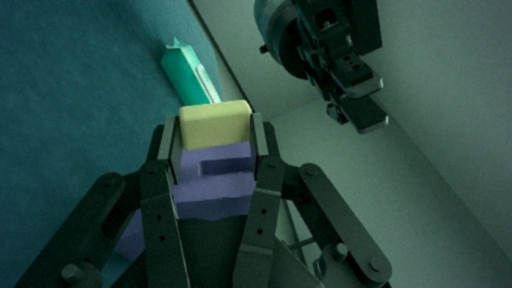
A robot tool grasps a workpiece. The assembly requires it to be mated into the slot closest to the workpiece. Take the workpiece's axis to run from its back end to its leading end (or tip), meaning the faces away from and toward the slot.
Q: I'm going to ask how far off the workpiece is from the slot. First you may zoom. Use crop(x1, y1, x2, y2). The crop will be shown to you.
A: crop(100, 60, 250, 210)
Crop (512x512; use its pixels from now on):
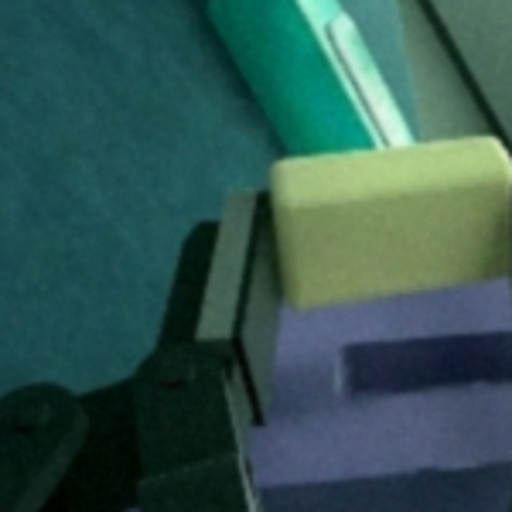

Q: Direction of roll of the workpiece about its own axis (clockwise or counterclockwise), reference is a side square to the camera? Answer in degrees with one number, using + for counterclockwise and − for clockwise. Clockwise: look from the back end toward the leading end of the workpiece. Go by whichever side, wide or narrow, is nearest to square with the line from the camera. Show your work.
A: Across its leading end, its midline runs from [285, 294] to [504, 260]
Square to the camera, that would run from [285, 285] to [507, 268]
So it's rolled about 8° counterclockwise
=> +8

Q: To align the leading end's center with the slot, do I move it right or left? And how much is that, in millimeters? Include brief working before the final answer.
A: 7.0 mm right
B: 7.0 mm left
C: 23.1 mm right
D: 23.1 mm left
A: Leading end at [398, 276], slot at [441, 362]
Gap along the axis ≈ 28.4 mm
Pushed straight in, it lands at [410, 385]
Its miss has a component of 33.3 px left
Scale that way ≈ 4.73 px/mm
Offset = 33.3 / 4.73 = 7.0 mm
=> A

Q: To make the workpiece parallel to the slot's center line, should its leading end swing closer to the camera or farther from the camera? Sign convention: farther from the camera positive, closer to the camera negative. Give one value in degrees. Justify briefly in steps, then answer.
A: Leading end at [398, 276]
20 mm back along its center line: [390, 184]
If it were straight, that would be at [388, 186]
The difference has a component of 2.2 px farther from the camera
At about 2.87 px/mm, that's 2.2 / 2.87 = 0.8 mm
Its back end leans asin(0.8 / 20) = 2° that way, so its leading end points closer to the camera
=> +2

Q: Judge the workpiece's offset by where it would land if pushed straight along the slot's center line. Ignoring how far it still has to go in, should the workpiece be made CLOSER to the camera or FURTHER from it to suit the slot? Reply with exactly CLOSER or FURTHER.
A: FURTHER

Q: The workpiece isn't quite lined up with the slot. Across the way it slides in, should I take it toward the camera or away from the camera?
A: away

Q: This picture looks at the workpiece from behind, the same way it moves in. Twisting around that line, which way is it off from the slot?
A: Counterclockwise.

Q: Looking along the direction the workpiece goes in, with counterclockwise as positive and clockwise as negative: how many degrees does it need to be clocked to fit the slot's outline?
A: -10°

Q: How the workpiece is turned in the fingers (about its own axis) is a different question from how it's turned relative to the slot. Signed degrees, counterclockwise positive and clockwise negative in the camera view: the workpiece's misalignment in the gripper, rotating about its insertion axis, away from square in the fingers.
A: 11°

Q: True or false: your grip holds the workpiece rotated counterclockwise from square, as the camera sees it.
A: True

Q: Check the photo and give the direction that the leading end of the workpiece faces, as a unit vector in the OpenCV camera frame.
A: [-0.02, 0.82, 0.57]

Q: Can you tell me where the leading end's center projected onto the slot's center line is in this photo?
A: [432, 254]
